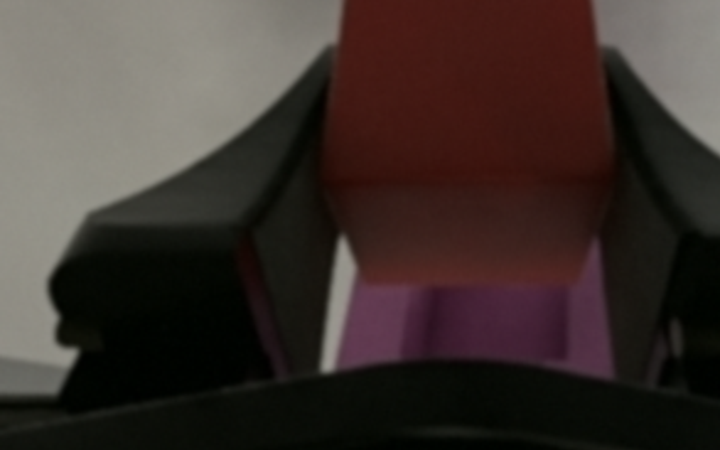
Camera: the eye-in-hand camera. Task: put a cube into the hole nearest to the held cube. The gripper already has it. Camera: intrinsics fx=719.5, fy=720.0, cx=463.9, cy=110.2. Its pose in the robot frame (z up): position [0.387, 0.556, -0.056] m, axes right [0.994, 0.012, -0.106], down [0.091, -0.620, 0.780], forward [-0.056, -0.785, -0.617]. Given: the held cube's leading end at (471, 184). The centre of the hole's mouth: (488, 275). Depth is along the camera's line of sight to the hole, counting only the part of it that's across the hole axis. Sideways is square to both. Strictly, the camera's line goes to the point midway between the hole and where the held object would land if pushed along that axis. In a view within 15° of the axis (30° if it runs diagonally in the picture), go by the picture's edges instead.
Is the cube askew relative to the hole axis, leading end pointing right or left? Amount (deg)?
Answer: 10 degrees left

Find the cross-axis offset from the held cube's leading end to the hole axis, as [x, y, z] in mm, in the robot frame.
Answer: [-8.9, -2.4, -4.6]

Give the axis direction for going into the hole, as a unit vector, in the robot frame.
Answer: [0.26, -0.96, 0.00]

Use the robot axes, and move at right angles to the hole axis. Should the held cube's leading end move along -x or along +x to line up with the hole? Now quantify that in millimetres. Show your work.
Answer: Move right ≈ -6.0 mm, along [0.86, 0.23, -0.46]
Move farther from the camera ≈ 8.3 mm, along [-0.45, -0.12, -0.89]
x: -6.0 × 0.86 + 8.3 × -0.45 = -8.9 mm
Final answer: 8.9 mm -x

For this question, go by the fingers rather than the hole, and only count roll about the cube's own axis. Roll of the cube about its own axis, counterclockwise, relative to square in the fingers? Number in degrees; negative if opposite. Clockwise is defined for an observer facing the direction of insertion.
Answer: 1

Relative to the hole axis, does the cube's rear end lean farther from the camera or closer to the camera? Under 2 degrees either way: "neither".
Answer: closer

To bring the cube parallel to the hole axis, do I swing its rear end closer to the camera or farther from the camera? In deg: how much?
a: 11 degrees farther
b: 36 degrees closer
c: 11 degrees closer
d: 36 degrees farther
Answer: a

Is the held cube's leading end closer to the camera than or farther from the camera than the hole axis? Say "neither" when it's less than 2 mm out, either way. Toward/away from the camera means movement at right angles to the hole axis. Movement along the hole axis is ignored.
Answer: closer

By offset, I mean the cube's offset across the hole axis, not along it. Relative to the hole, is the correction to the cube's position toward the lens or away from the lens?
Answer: Away from the lens

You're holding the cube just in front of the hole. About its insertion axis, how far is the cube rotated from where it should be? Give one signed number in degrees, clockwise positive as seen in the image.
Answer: -5°

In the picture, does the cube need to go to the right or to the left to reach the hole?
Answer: It needs to go to the left.

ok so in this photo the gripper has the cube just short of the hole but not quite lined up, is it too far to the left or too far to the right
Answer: too far to the right
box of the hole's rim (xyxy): [398, 200, 570, 361]
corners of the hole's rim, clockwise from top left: (424, 206), (570, 200), (567, 361), (398, 358)
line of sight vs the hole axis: 30 degrees
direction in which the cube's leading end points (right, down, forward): [0.02, 0.55, 0.84]
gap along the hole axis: 55.0 mm
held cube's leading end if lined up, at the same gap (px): (435, 170)
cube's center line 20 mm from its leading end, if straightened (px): (447, 131)
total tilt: 15 degrees
